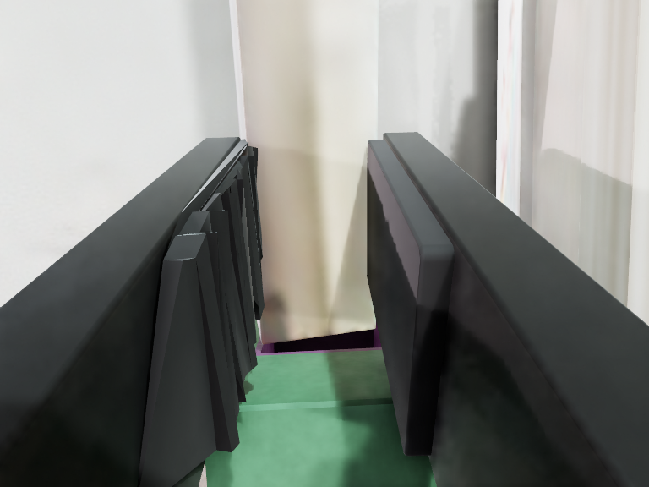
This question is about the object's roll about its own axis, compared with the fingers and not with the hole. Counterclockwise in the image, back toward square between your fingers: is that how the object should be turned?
No

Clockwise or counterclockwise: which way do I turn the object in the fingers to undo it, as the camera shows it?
clockwise

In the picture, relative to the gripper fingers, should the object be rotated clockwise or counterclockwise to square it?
It should be rotated clockwise.

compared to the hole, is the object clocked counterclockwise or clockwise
counterclockwise

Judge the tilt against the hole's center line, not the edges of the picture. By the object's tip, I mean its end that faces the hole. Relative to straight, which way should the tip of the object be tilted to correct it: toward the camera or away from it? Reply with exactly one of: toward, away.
toward

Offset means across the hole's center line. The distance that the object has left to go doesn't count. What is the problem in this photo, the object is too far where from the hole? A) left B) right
A

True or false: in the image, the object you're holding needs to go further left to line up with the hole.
False

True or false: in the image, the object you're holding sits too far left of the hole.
True
